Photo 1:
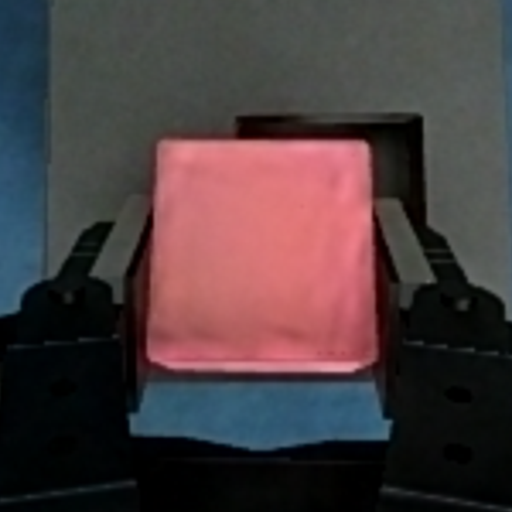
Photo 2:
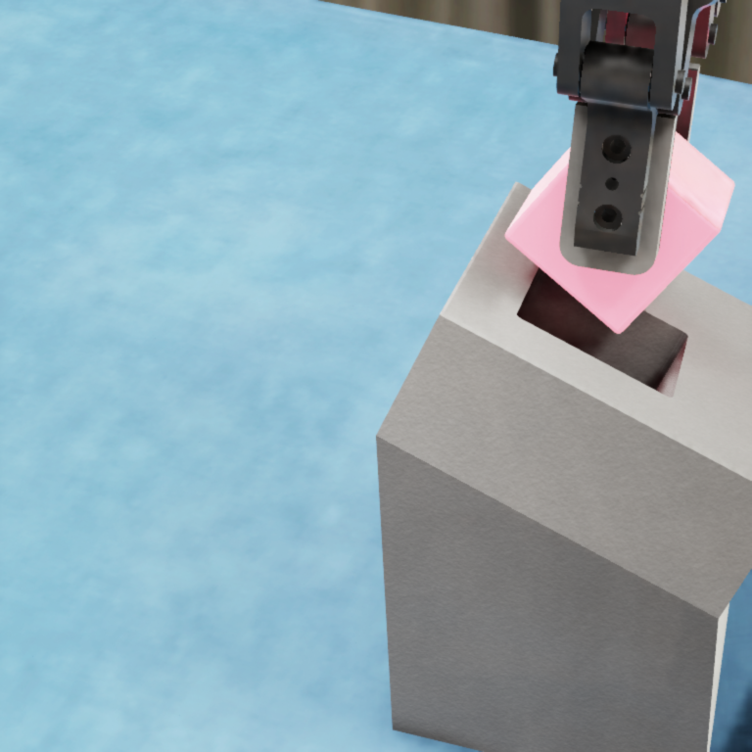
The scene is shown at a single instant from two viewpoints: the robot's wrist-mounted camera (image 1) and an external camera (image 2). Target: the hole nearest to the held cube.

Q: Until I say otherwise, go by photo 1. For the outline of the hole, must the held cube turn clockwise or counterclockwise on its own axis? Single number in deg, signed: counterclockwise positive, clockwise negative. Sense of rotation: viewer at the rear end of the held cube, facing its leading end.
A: 1
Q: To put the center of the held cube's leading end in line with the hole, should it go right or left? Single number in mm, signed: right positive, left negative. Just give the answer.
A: 14.1
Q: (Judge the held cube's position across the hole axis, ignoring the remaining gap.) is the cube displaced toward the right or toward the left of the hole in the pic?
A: toward the left
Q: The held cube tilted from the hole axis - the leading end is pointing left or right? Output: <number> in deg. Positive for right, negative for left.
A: -1
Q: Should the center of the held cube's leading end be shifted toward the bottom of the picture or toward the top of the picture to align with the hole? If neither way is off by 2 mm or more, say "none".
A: Up
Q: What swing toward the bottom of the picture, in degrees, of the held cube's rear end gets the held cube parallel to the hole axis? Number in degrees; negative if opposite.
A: 13
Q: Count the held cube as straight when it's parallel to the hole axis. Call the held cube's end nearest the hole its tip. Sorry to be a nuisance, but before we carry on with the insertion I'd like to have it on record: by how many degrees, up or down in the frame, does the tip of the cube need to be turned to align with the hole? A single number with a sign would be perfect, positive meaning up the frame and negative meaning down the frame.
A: +13°
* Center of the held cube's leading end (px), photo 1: [262, 277]
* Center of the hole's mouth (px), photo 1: [330, 209]
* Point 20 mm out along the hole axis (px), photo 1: [337, 209]
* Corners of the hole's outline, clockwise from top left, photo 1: [233, 114], [423, 112], [430, 306], [235, 307]
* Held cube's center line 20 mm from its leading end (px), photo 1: [262, 261]
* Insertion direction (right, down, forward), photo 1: [0.03, 0.13, 0.99]
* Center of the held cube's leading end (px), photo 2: [573, 261]
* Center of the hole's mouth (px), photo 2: [605, 325]
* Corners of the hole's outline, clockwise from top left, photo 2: [543, 257], [688, 334], [672, 399], [515, 315]
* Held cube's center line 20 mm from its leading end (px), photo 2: [627, 203]
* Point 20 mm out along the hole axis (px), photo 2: [645, 255]
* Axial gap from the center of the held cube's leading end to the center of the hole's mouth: 4.8 mm
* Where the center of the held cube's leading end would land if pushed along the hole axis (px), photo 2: [563, 278]
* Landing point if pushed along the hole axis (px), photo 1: [262, 275]
